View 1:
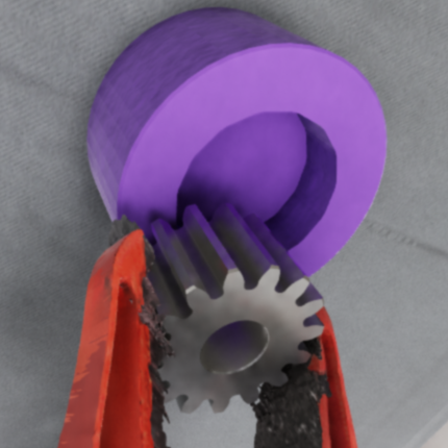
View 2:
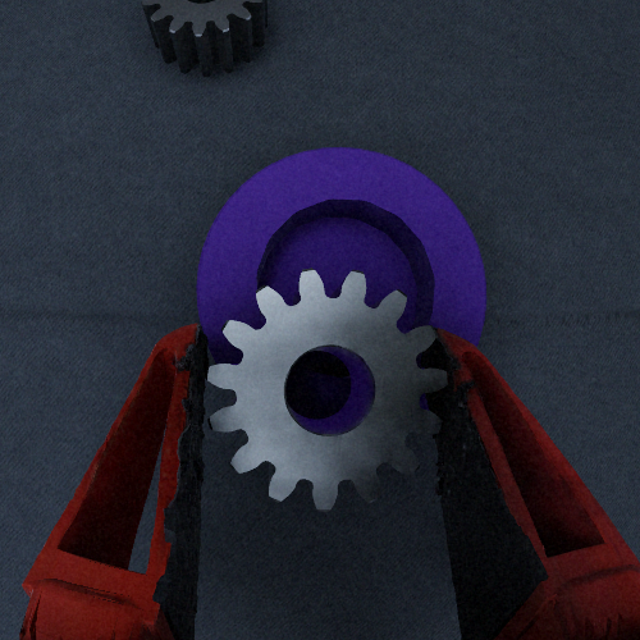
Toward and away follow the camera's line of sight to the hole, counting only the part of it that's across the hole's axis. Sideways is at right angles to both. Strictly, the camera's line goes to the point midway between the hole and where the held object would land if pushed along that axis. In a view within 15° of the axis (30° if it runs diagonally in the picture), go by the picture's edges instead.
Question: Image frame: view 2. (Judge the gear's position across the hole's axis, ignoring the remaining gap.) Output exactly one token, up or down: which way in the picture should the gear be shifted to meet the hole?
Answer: up
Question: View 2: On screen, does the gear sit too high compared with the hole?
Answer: No
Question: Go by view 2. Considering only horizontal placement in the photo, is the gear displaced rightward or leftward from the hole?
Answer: It's displaced leftward.
